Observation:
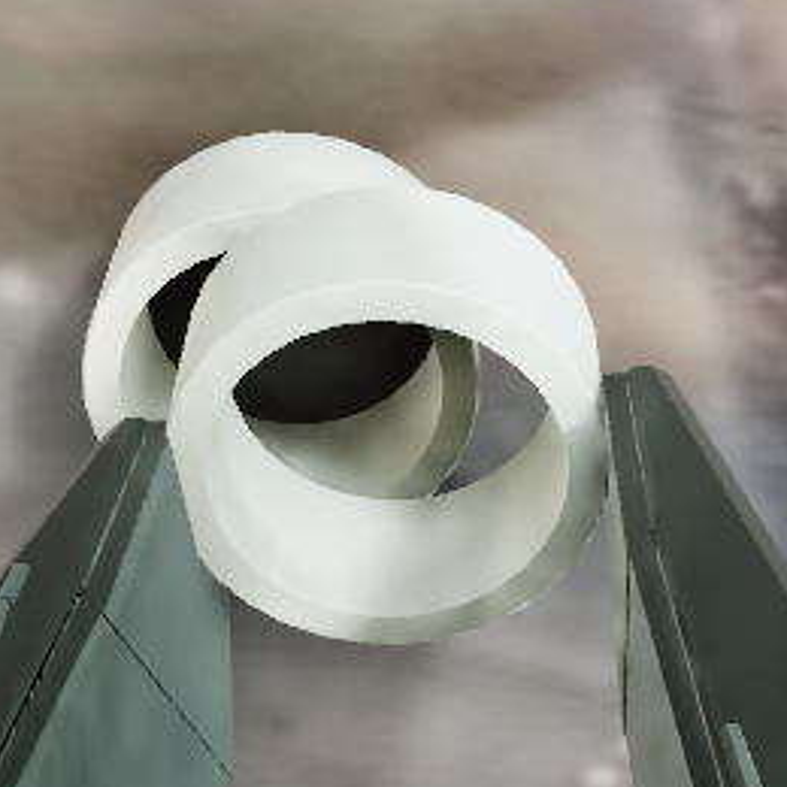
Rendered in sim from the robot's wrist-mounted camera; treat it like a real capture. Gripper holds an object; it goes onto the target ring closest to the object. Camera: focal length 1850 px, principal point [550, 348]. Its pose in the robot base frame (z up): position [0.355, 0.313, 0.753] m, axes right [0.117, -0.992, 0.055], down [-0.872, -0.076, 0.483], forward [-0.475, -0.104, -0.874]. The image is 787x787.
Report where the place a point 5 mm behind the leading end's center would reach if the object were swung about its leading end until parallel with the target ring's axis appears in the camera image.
[391, 416]
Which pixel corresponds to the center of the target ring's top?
[282, 390]
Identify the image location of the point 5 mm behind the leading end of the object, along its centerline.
[390, 420]
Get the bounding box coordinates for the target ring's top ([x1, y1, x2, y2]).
[80, 210, 479, 552]
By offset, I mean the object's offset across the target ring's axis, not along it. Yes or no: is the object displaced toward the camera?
Yes
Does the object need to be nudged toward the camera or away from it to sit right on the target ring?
Away from it
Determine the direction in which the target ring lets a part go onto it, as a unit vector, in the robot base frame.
[0.00, 0.00, -1.00]
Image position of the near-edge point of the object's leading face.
[413, 183]
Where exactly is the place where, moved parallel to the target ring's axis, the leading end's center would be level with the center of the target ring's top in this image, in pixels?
[394, 342]
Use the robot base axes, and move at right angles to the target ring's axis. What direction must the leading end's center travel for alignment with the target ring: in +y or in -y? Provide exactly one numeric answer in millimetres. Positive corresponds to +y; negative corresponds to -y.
5.7
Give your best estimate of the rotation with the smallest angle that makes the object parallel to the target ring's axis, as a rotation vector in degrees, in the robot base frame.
[0, 3, 0]
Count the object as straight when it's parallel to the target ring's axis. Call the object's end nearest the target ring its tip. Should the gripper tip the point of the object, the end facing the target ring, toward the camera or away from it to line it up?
Away from it
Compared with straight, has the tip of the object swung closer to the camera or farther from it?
closer
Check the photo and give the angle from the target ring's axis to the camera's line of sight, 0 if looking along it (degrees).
31
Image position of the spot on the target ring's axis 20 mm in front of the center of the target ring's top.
[249, 618]
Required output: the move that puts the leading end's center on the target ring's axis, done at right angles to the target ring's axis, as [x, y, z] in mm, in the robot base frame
[-3.4, 5.7, 0.0]
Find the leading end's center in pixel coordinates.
[393, 366]
